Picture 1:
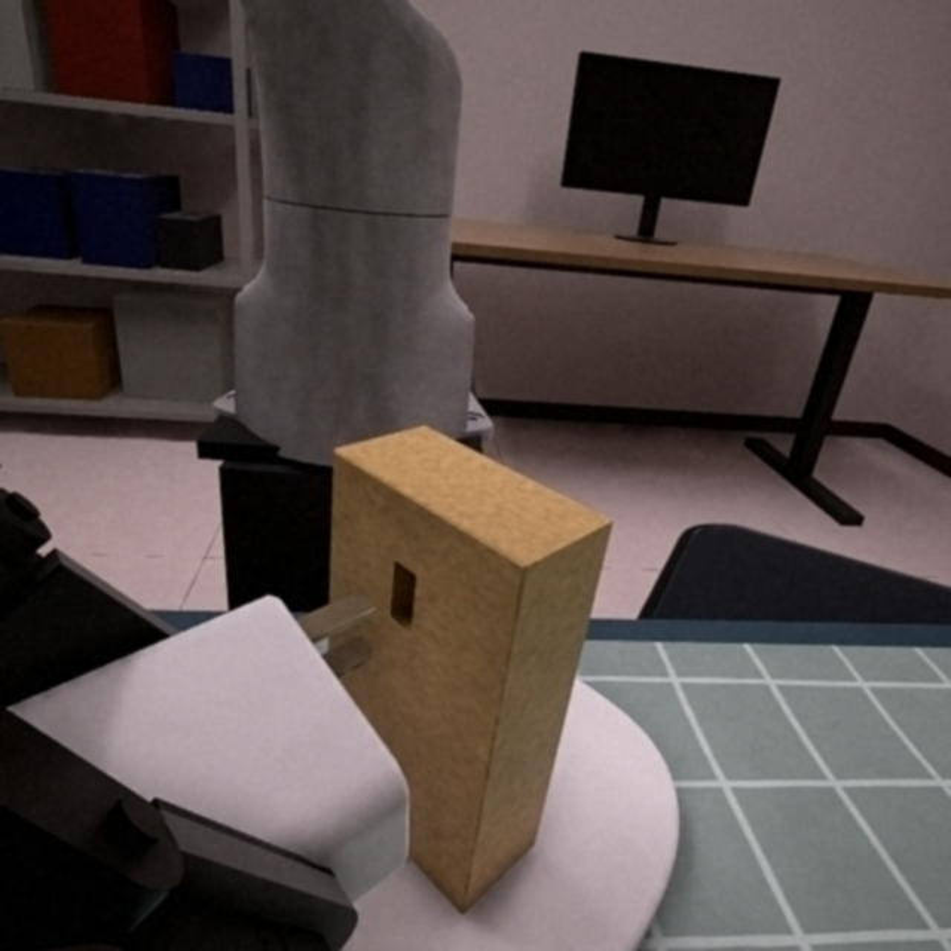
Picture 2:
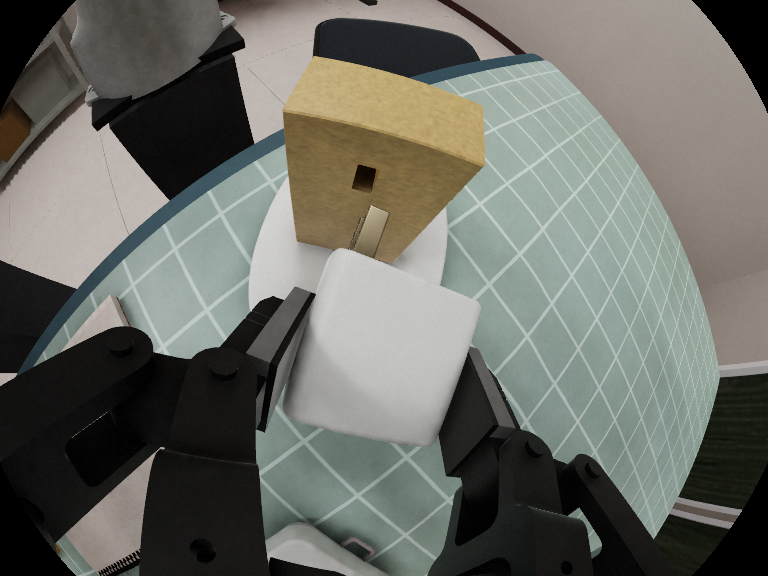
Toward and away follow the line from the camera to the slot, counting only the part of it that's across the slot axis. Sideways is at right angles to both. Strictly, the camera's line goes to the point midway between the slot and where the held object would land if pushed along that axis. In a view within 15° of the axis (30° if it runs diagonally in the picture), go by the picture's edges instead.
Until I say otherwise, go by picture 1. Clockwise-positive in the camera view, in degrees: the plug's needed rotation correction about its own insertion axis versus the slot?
-5°
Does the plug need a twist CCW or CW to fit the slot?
It needs a 5° twist CCW.
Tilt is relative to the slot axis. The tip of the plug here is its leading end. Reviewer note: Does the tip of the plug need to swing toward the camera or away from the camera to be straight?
The tip needs to swing 11° away from the camera.
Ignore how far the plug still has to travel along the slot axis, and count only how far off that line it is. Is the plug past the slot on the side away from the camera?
No
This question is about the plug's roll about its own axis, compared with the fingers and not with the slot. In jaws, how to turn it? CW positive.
-7°
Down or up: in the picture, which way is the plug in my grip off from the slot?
down
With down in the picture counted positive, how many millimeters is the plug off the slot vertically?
2 mm
